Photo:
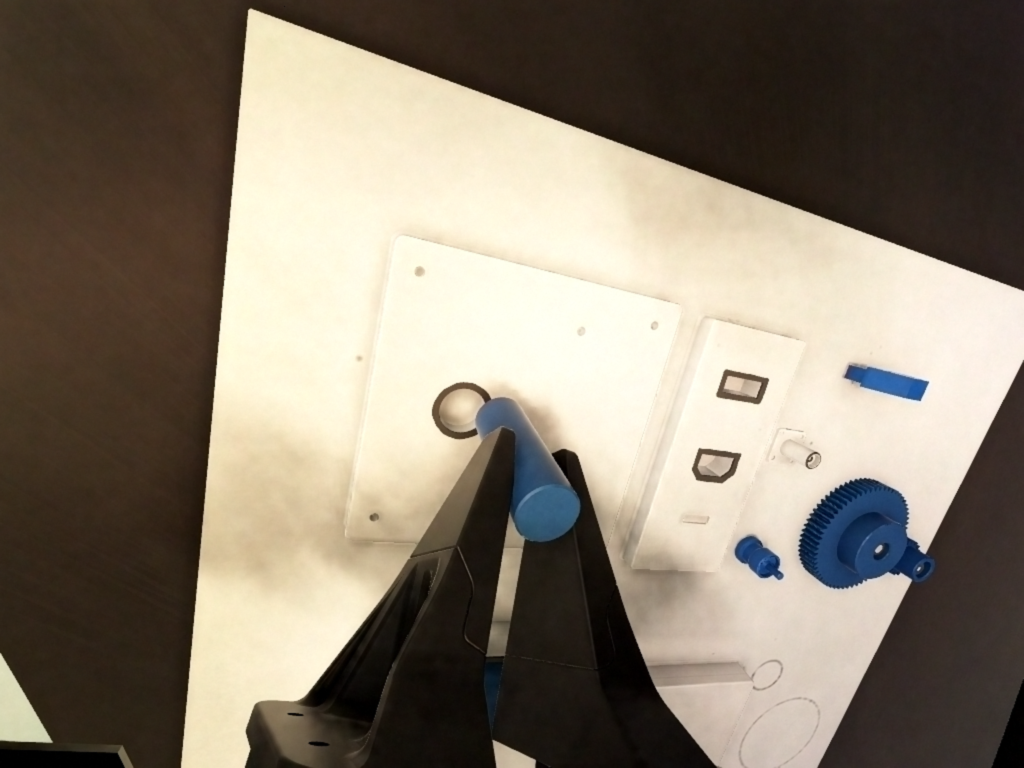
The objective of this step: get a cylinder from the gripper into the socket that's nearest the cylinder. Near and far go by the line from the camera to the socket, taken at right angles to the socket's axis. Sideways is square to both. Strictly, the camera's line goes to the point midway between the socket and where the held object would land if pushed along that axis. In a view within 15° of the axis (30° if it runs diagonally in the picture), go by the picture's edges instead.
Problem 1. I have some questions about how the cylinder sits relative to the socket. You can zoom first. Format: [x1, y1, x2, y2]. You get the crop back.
[370, 290, 600, 520]
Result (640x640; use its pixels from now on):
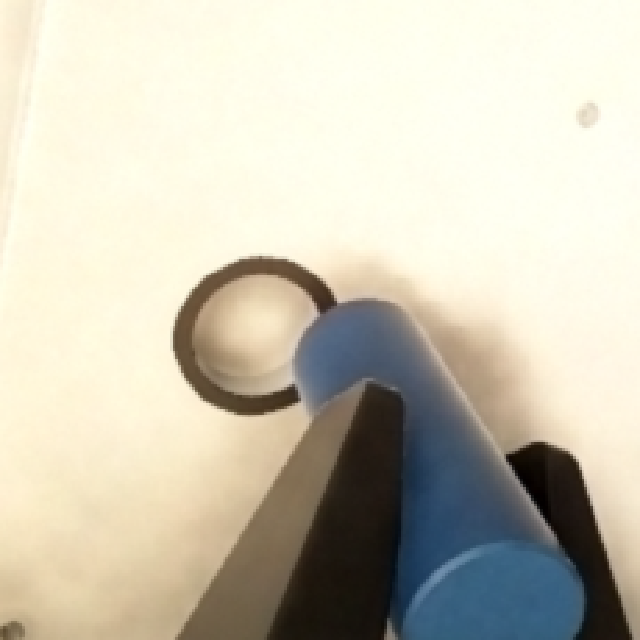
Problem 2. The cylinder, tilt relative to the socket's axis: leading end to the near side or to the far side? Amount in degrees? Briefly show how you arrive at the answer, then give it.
Leading end at (359, 359)
30 mm back along its center line: (432, 500)
If it were straight, that would be at (433, 472)
The difference has a component of 24.6 px to the far side
At about 9.08 px/mm, that's 24.6 / 9.08 = 2.7 mm
Its back end leans asin(2.7 / 30) = 5° that way, so its leading end points to the near side
So: 5 degrees to the near side
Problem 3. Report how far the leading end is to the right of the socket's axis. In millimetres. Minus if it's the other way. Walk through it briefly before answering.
Leading end at (359, 359), socket at (258, 337)
Gap along the axis ≈ 19.9 mm
Pushed straight in, it lands at (324, 305)
Its miss has a component of 73.6 px right
Scale that way ≈ 7.71 px/mm
Offset = 73.6 / 7.71 = 9.5 mm
So: 9.5
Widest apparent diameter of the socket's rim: 133 px
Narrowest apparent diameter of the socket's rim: 121 px
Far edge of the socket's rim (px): (288, 390)
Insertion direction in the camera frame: [-0.26, -0.29, 0.92]
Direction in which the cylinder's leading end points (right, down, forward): [-0.25, -0.38, 0.89]
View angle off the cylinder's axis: 30 degrees
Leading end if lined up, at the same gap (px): (285, 396)
